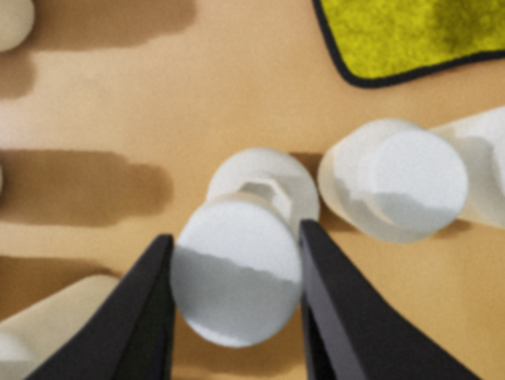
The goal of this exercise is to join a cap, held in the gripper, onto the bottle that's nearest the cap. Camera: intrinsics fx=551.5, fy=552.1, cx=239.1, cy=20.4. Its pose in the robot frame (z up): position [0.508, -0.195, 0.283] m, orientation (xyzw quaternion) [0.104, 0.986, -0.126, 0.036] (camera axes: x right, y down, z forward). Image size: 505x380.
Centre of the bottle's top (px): [255, 213]
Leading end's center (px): [237, 251]
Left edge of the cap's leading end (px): [180, 251]
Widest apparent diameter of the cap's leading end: 123 px
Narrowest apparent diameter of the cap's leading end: 114 px
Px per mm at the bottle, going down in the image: 4.0
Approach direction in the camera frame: [0.10, 0.24, 0.97]
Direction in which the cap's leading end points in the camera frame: [0.00, 0.24, 0.97]
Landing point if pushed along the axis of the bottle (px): [247, 235]

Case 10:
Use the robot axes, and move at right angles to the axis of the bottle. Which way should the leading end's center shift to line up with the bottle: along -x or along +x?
-x

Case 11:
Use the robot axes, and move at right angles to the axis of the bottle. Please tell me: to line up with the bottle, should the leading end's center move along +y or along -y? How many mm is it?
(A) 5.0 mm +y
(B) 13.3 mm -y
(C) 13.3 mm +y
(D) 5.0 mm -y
D

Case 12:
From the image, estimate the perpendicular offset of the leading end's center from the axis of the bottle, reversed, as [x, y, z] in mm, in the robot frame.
[-3.2, -5.0, 0.0]

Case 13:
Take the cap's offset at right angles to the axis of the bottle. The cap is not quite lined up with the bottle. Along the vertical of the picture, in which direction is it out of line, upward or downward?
Downward

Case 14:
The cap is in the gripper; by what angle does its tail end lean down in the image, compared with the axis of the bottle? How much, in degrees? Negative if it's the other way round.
0

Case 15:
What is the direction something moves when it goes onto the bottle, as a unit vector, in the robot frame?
[0.00, 0.00, -1.00]

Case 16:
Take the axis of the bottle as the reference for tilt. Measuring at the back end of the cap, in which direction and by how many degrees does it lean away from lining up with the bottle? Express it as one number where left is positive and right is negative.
-6°

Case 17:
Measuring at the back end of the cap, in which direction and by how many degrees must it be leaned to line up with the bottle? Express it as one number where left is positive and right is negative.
+6°

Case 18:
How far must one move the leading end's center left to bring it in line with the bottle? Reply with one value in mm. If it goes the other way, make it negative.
-2.1

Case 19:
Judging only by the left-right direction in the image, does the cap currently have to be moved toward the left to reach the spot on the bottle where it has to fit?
No
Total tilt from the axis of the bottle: 6 degrees
